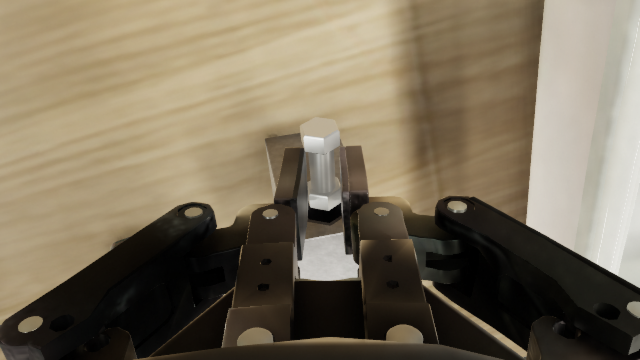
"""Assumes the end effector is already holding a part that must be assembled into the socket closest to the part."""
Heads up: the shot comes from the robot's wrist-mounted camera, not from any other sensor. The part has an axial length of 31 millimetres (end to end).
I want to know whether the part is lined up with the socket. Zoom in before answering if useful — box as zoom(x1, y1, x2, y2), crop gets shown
zoom(230, 80, 420, 270)
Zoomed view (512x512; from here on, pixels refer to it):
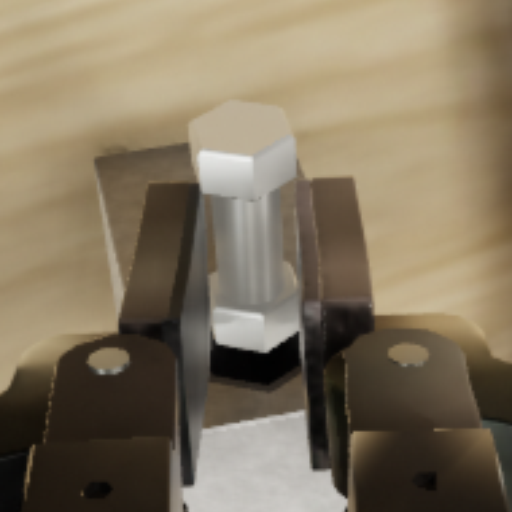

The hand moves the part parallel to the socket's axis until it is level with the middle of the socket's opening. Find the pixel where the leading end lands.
[259, 380]

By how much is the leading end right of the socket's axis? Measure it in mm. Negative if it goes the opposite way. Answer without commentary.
0

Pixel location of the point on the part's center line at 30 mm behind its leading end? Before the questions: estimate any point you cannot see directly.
[241, 135]

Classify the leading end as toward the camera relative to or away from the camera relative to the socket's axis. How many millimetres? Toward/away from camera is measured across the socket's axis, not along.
Toward, 7 mm

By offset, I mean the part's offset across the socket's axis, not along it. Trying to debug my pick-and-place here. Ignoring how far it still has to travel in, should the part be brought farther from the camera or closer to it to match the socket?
Farther

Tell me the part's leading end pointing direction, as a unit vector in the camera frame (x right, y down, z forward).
[0.06, 0.77, 0.63]

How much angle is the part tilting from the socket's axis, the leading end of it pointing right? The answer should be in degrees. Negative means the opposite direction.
0

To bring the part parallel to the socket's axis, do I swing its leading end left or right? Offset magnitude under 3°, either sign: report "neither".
neither

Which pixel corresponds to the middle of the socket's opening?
[256, 347]

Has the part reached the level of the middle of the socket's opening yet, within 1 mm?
No

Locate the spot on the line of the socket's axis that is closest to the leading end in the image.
[251, 291]
